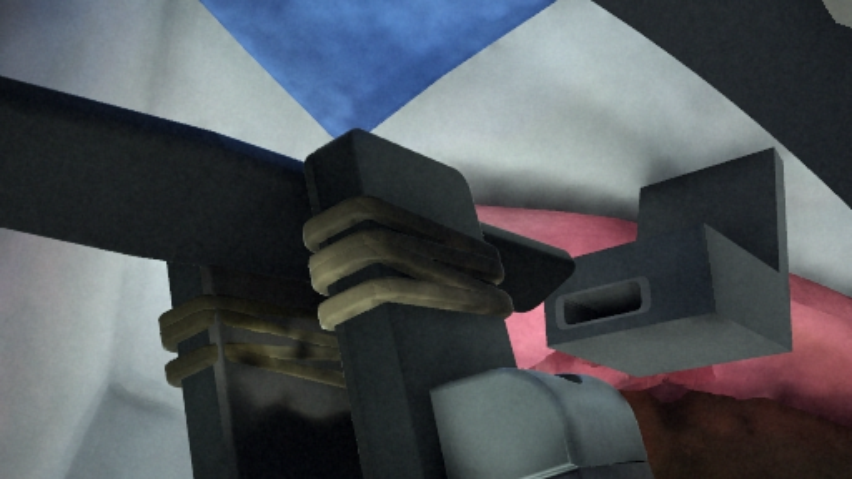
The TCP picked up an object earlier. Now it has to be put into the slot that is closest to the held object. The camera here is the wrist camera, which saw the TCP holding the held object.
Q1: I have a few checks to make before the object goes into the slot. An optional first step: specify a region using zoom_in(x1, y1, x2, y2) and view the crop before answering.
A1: zoom_in(460, 170, 700, 410)
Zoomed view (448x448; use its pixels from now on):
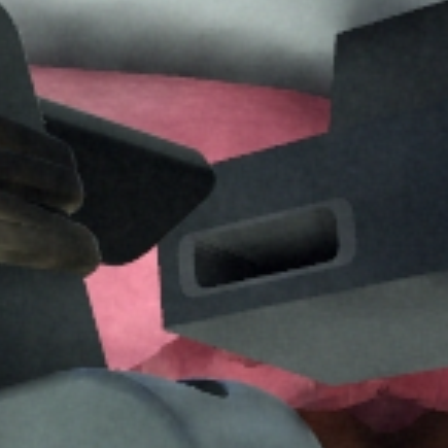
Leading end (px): (171, 211)
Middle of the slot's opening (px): (263, 248)
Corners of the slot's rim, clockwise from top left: (192, 238), (334, 204), (340, 259), (196, 290)
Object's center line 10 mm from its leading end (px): (111, 196)
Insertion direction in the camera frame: [0.64, 0.26, 0.72]
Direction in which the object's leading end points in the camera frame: [0.61, 0.16, 0.77]

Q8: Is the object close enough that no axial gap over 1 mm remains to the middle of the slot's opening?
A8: No
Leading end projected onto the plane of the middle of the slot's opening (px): (258, 248)
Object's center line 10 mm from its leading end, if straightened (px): (107, 183)
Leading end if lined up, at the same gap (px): (176, 211)

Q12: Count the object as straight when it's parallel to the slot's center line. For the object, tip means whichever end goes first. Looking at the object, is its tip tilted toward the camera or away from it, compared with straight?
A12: away

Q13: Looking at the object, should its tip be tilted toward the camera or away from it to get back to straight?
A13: toward

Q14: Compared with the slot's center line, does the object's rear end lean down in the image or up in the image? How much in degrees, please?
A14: 4.9 degrees down

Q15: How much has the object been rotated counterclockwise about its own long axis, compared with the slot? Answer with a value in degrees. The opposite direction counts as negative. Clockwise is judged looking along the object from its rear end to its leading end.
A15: 28.9

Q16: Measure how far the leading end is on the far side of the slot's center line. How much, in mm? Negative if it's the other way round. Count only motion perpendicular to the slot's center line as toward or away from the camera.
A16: 1
